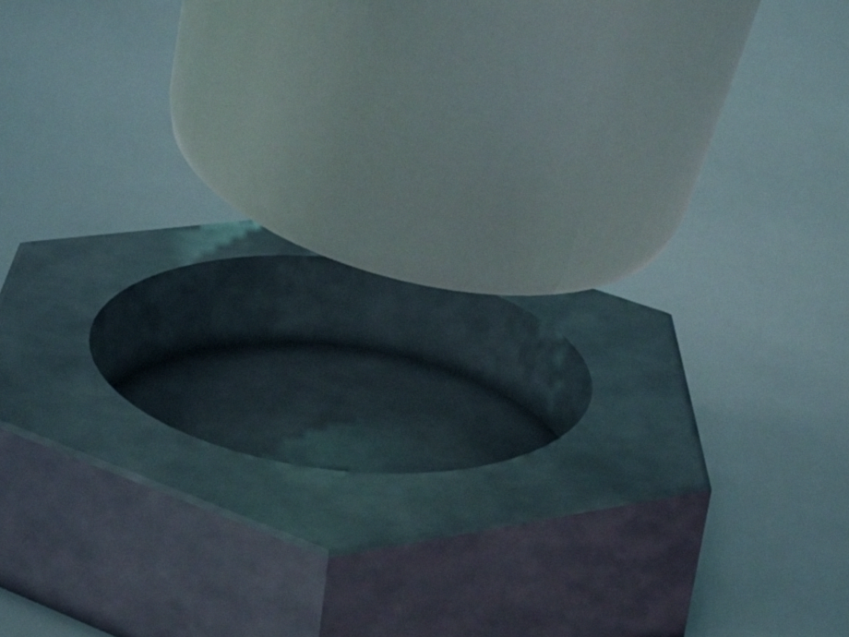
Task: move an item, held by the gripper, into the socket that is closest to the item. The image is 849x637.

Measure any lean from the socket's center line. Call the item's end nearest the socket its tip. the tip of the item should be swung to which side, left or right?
right
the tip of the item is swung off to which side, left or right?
left
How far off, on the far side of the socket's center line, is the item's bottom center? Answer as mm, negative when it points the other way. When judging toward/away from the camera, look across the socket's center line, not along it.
-15.2
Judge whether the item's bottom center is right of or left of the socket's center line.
Right
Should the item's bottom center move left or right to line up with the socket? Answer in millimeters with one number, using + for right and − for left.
-8.8
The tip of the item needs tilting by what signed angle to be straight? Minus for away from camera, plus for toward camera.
+6.2°
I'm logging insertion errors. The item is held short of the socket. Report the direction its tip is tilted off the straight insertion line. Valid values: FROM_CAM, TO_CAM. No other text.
FROM_CAM
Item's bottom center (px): (424, 165)
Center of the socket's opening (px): (343, 354)
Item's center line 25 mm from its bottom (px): (463, 9)
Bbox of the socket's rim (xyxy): [89, 255, 592, 473]
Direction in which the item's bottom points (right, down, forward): [-0.22, 0.84, 0.50]
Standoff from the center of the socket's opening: 38.5 mm
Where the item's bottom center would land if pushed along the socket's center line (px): (394, 402)
